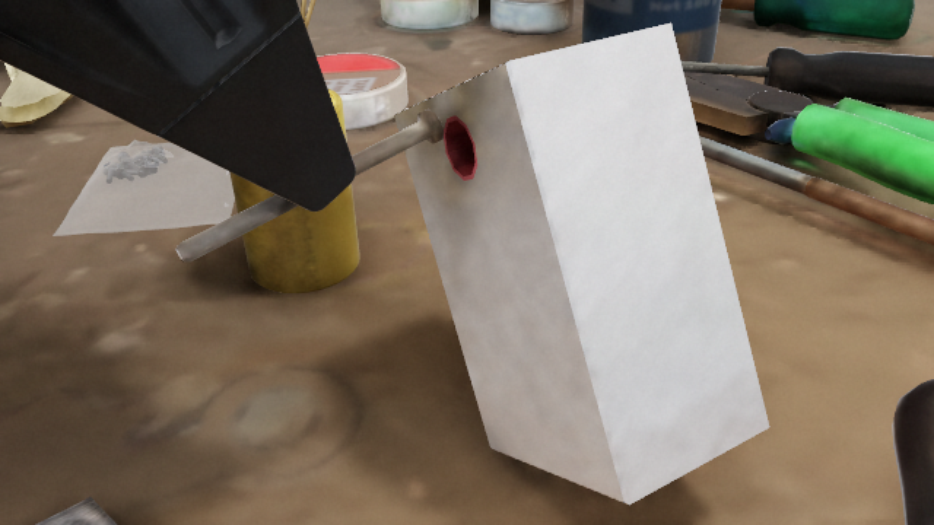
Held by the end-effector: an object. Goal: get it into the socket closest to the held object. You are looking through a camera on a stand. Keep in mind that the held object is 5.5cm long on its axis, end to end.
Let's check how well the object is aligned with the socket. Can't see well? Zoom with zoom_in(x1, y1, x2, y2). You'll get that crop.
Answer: zoom_in(320, 0, 520, 200)
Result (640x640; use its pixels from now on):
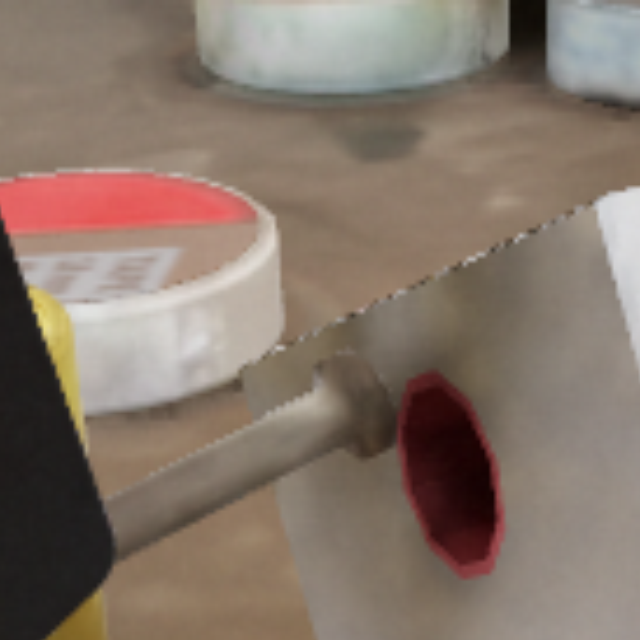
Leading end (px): [375, 394]
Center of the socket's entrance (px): [449, 476]
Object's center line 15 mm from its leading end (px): [174, 498]
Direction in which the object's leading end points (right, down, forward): [0.79, -0.48, 0.39]
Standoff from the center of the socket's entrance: 3.0 mm
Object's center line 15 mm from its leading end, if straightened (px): [156, 451]
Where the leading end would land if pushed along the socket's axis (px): [417, 383]

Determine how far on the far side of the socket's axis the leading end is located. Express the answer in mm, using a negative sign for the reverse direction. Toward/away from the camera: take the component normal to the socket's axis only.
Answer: 1.0

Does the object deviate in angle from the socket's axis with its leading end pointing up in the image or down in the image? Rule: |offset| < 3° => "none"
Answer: Up

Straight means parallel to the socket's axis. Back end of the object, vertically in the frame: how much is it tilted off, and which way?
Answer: 11°, down
